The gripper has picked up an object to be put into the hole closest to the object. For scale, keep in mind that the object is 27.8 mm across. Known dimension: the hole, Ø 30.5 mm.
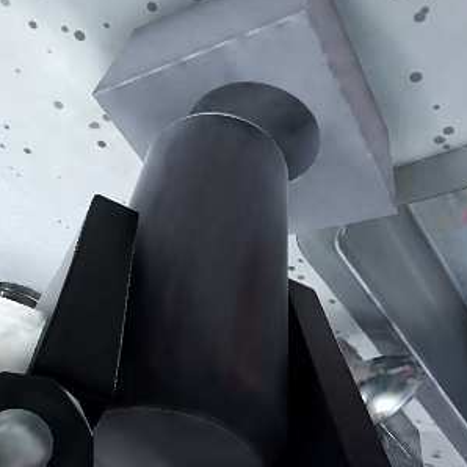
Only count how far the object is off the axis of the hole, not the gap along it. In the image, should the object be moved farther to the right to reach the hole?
Yes
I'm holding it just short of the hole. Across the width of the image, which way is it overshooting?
To the left.
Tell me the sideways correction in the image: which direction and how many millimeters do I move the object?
Right, 6.0 mm
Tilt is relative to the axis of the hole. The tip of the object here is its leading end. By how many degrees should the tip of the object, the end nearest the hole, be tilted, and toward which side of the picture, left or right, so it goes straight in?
3.4° to the right
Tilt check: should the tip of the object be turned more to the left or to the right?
right
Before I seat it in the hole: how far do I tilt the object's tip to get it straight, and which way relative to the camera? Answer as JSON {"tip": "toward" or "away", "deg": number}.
{"tip": "toward", "deg": 4.1}
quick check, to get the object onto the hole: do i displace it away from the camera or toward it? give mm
away from the camera, 4.3 mm
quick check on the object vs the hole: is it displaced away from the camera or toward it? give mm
toward the camera, 4.3 mm
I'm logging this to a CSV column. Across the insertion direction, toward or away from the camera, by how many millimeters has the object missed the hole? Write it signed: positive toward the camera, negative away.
4.3
